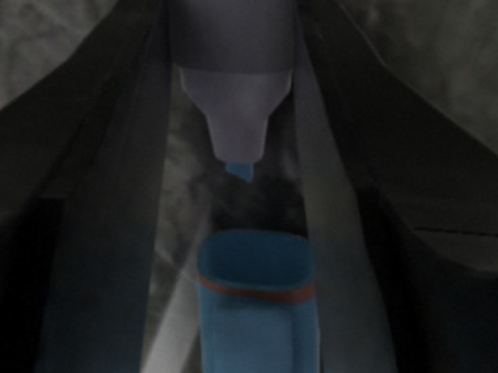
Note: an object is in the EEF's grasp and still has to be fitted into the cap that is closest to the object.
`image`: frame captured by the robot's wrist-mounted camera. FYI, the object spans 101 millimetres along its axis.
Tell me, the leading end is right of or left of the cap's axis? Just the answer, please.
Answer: left
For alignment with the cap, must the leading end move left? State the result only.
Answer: no
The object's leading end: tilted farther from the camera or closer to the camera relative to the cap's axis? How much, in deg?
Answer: farther, 3 degrees
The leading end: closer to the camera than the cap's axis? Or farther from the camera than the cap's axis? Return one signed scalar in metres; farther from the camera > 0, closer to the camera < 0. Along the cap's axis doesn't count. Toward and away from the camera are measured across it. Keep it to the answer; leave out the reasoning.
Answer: -0.003
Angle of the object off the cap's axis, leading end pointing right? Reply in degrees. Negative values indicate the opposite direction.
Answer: 0
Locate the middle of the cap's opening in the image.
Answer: (258, 258)
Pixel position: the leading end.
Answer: (244, 179)
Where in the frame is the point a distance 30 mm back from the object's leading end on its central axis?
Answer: (240, 36)
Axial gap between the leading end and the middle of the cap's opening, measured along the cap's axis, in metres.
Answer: 0.021 m
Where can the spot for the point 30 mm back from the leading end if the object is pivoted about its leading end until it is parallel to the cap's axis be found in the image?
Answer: (239, 31)
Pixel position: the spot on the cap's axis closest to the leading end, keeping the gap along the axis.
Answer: (255, 167)
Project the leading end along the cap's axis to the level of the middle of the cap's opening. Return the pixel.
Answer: (248, 271)
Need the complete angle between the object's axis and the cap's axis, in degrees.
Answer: 3 degrees
